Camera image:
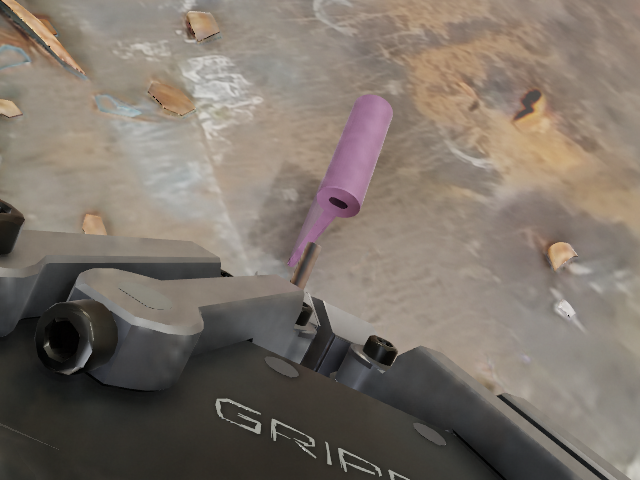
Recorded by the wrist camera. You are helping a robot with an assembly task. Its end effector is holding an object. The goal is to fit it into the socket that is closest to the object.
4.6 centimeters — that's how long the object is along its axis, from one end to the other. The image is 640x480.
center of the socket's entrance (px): (338, 203)
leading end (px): (314, 244)
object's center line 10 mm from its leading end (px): (302, 274)
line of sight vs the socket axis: 53°
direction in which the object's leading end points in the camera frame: [0.36, -0.86, 0.36]
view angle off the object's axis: 70°
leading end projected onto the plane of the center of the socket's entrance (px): (334, 192)
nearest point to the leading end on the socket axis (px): (318, 254)
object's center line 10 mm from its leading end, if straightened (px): (303, 272)
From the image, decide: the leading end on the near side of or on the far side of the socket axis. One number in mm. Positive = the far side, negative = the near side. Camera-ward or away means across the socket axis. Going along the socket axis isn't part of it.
-4.7
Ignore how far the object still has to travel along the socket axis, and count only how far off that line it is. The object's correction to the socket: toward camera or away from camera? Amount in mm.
Away from camera, 4.7 mm.
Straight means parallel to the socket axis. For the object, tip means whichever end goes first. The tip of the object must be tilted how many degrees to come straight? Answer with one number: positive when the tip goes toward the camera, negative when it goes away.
-12°
